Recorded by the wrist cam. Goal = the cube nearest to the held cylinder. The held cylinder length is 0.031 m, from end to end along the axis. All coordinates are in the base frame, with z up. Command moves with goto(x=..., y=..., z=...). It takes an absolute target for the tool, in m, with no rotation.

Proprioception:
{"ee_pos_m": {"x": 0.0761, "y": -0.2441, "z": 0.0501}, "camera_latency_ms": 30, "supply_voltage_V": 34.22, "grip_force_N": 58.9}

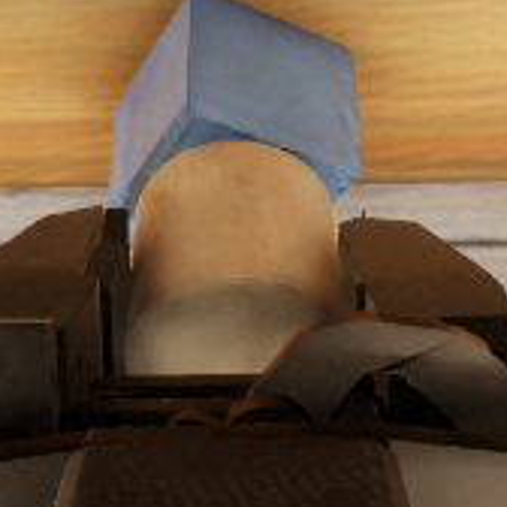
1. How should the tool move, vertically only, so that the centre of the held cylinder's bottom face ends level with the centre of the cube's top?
goto(x=0.0761, y=-0.2441, z=0.0430)
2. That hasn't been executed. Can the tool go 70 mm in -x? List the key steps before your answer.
Now at {"x": 0.0761, "y": -0.2441, "z": 0.0501}
Move by {"x": -0.0700, "y": 0.0000, "z": 0.0000}
x: 0.0761 - 0.0700 = 0.0061
y: -0.2441 + 0.0000 = -0.2441
z: 0.0501 + 0.0000 = 0.0501
=> goto(x=0.0061, y=-0.2441, z=0.0501)
